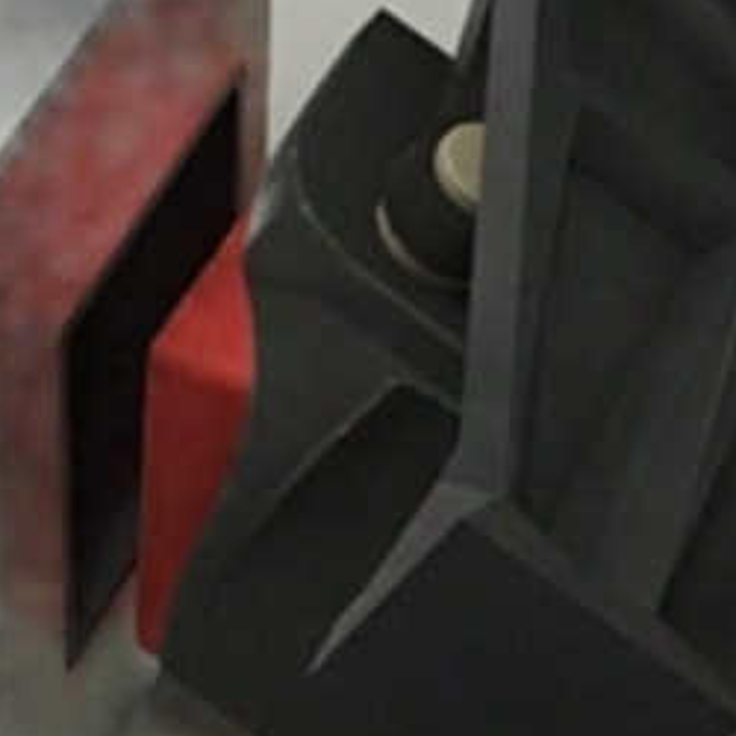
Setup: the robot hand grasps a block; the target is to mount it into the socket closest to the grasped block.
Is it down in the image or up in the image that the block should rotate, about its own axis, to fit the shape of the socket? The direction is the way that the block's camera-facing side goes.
Down

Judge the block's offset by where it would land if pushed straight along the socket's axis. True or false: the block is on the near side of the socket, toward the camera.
False

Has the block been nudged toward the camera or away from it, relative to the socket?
Away from it

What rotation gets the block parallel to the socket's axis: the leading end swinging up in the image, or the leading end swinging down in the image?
Down

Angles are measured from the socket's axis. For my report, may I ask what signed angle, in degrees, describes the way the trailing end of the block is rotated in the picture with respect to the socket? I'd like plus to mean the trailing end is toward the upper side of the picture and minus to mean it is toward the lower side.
-2°

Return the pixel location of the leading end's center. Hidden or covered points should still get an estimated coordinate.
[217, 383]

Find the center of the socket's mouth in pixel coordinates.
[156, 366]

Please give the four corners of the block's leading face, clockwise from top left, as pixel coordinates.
[306, 115], [280, 415], [127, 653], [142, 346]

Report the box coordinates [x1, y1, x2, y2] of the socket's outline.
[66, 79, 238, 654]

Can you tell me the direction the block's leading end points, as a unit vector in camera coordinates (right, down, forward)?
[-0.91, -0.29, 0.30]

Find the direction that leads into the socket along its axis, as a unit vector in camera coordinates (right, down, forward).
[-0.92, -0.26, 0.30]

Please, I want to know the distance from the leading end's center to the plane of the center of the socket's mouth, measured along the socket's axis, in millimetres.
2.8 mm

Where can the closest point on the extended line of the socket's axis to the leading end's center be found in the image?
[185, 375]

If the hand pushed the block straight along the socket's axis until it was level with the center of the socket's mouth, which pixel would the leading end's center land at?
[188, 375]
